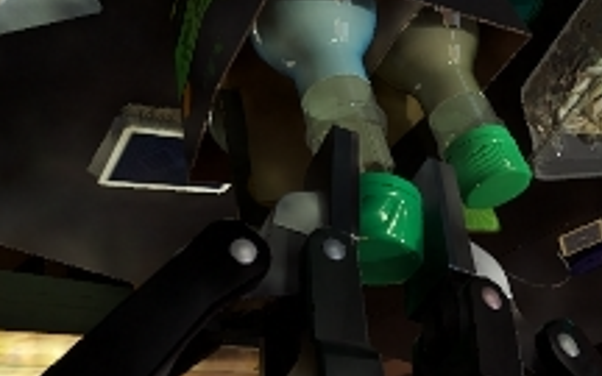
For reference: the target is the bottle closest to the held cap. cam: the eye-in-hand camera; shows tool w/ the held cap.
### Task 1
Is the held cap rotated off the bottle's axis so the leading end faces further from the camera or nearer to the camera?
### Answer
Further
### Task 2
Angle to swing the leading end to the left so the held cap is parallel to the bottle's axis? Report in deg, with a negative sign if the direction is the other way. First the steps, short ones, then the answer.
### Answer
Leading end at x=375, y=199
10 mm back along its center line: x=374, y=232
If it were straight, that would be at x=386, y=232
The difference has a component of 11.7 px to the left
At about 3.82 px/mm, that's 11.7 / 3.82 = 3.1 mm
Its rear end leans asin(3.1 / 10) = 18° that way, so its leading end points to the right
So: +18
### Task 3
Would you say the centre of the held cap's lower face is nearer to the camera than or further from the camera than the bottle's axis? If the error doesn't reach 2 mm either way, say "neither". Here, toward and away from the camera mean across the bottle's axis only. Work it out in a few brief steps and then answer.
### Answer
Leading end at x=375, y=199, bottle at x=361, y=179
Gap along the axis ≈ 9.3 mm
Pushed straight on, it lands at x=366, y=170
Its miss has a component of 6.9 px nearer to the camera
Scale that way ≈ 1.71 px/mm
Offset = 6.9 / 1.71 = 4.0 mm
So: Nearer
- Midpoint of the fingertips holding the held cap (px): x=378, y=167
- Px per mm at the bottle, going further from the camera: 1.7
